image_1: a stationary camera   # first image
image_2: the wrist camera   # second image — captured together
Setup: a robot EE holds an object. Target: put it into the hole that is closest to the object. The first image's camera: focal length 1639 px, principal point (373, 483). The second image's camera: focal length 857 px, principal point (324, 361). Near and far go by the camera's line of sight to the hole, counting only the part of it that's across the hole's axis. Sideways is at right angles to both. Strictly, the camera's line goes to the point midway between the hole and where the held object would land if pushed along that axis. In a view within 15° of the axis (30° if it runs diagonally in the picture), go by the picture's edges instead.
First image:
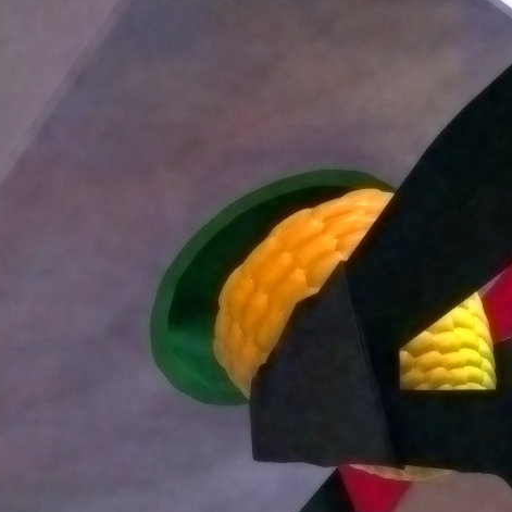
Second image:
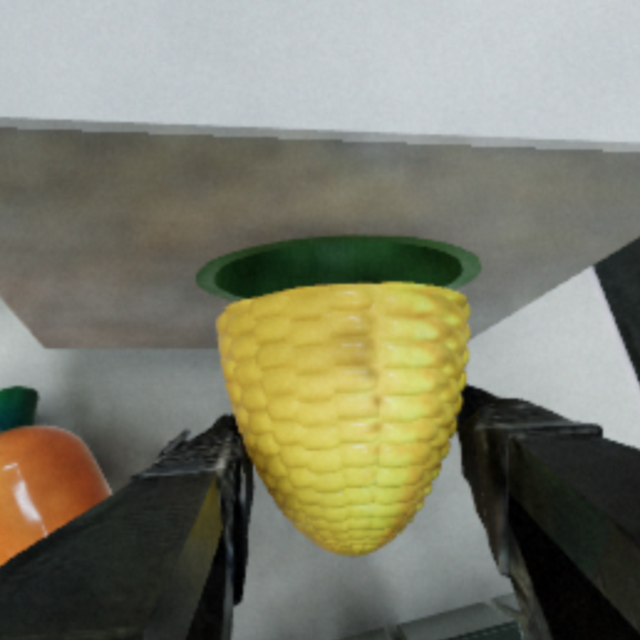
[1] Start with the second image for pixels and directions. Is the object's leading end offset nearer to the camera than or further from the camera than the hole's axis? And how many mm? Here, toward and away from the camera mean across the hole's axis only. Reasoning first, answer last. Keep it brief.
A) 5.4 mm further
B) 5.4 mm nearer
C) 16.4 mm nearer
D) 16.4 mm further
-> The second image: leading end at (342, 313), hole at (338, 278)
The first image: leading end at (328, 292), hole at (287, 290)
Let g be the gap along the axis, d the offset away from the second image's camera, and s the offset to the right in the second image
s ≈ 0.5 mm
In the second image it looks 5.6 mm out along the axis: 0.97 g + 0.26 d = 5.6
In the first image it looks 4.9 mm across the axis (right is positive): -0.86 d + 0.51 s = 4.9
Solving: g = 7.2 mm, d = -5.4 mm
Answer: B
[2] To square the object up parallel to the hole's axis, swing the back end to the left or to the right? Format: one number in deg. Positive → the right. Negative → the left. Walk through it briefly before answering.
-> Leading end at (342, 313)
30 mm back along its center line: (352, 501)
If it were straight, that would be at (348, 501)
The difference has a component of 3.5 px to the right
At about 6.41 px/mm, that's 3.5 / 6.41 = 0.5 mm
Its back end leans asin(0.5 / 30) = 1° that way, so its leading end points to the left
Answer: -1
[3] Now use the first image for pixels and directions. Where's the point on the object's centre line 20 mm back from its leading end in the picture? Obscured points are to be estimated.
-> (394, 374)
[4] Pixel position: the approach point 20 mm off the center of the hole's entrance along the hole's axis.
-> (348, 370)
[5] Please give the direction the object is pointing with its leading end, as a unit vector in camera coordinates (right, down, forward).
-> [-0.51, -0.68, 0.53]
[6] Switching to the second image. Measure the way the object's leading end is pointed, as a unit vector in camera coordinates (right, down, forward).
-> [-0.05, -0.98, 0.17]
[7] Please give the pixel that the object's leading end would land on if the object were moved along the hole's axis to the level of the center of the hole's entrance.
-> (341, 269)
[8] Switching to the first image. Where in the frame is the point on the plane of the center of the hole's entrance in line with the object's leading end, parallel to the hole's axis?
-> (305, 264)
